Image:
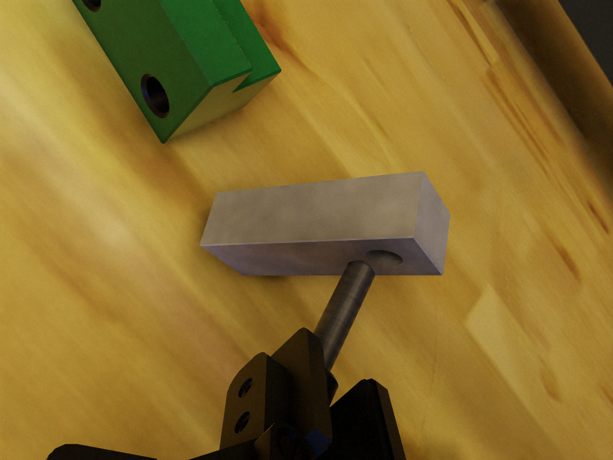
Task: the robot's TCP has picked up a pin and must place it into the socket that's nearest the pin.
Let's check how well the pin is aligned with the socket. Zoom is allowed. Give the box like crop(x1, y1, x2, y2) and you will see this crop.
crop(290, 180, 490, 380)
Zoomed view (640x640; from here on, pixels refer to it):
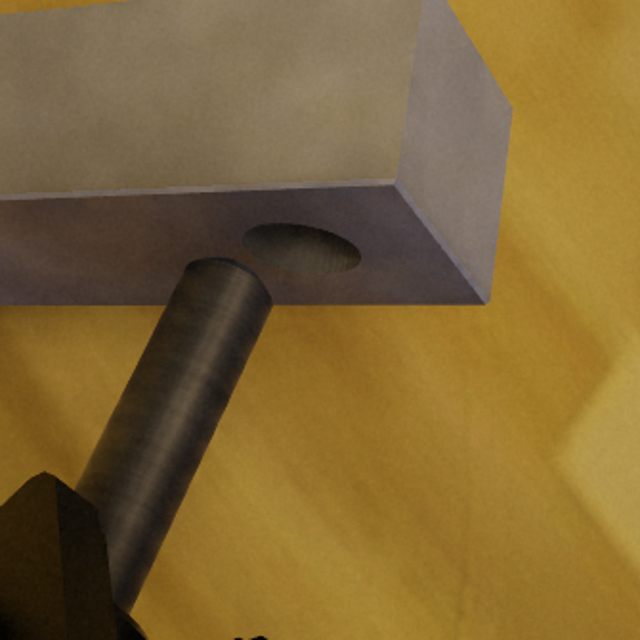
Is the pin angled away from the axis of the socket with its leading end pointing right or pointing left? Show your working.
Leading end at (233, 278)
30 mm back along its center line: (116, 520)
If it were straight, that would be at (181, 557)
The difference has a component of 69.8 px left
At about 10.27 px/mm, that's 69.8 / 10.27 = 6.8 mm
Its back end leans asin(6.8 / 30) = 13° that way, so its leading end points right
Answer: Right
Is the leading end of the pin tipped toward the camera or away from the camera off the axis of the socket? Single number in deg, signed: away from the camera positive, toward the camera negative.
9
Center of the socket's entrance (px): (301, 249)
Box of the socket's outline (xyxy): [241, 223, 361, 274]
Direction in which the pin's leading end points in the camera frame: [0.43, -0.74, 0.51]
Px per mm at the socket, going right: 9.5
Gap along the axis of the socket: 4.9 mm
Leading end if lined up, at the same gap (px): (293, 292)
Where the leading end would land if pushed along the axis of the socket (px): (241, 235)
